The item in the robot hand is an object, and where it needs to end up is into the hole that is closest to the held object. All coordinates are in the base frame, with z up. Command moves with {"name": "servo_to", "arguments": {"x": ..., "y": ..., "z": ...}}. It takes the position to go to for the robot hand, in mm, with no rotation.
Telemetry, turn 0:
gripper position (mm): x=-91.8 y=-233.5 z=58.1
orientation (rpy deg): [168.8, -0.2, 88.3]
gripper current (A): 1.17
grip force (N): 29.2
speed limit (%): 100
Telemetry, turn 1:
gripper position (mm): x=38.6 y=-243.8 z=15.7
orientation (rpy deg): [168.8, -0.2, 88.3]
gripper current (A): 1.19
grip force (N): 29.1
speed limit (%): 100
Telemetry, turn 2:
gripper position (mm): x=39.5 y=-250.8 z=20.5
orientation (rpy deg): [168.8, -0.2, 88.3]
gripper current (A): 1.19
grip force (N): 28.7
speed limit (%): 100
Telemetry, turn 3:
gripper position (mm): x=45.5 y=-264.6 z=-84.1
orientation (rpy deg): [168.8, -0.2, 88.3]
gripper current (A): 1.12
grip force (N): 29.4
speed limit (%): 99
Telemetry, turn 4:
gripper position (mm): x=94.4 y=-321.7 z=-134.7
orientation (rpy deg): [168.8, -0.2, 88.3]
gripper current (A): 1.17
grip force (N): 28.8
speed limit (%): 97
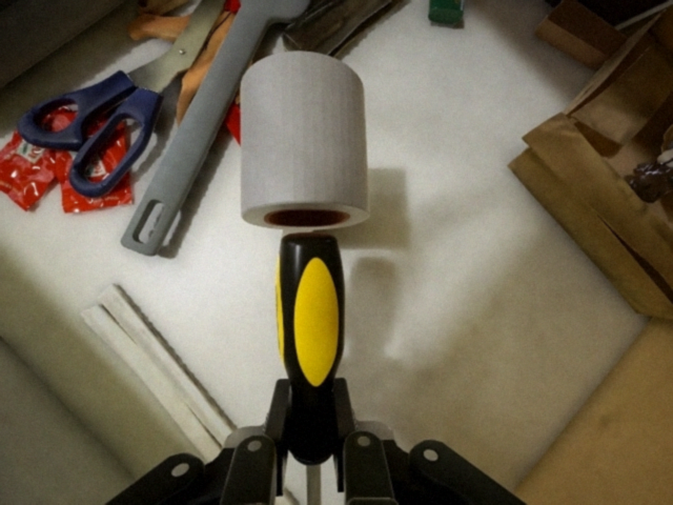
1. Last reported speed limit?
97%
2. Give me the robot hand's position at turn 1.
x=38.6 y=-243.8 z=15.7
